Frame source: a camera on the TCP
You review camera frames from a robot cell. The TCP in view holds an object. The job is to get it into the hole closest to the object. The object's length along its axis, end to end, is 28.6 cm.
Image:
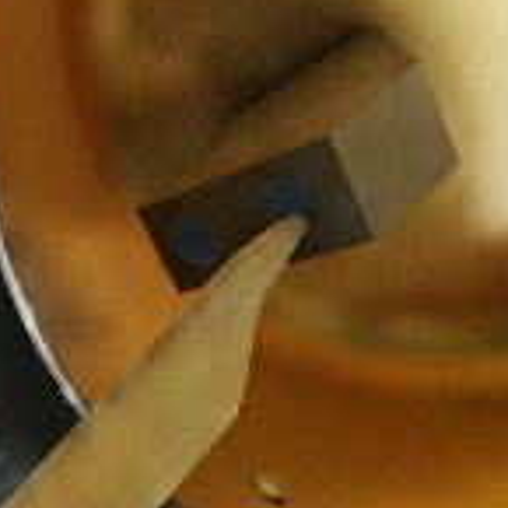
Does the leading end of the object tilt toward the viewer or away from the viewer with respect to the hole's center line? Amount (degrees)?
3° toward
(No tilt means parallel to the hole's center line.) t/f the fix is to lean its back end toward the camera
true
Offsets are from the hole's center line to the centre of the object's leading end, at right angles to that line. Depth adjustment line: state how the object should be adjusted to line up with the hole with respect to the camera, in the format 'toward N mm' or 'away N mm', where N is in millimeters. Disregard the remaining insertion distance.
away 4.3 mm
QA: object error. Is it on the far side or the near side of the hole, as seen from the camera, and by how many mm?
Near side, 4.3 mm
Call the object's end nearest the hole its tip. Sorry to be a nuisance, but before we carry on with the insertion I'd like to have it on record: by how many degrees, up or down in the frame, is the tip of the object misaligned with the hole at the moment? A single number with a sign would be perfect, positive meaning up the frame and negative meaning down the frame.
+6°
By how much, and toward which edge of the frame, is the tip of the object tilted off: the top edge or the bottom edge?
6° toward the top edge
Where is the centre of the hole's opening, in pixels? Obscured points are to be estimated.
(290, 210)
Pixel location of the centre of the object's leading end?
(297, 221)
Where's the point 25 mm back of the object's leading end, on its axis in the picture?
(230, 293)
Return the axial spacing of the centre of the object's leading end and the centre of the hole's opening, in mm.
5.1
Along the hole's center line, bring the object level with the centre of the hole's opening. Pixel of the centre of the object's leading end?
(310, 209)
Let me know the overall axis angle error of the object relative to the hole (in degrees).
6
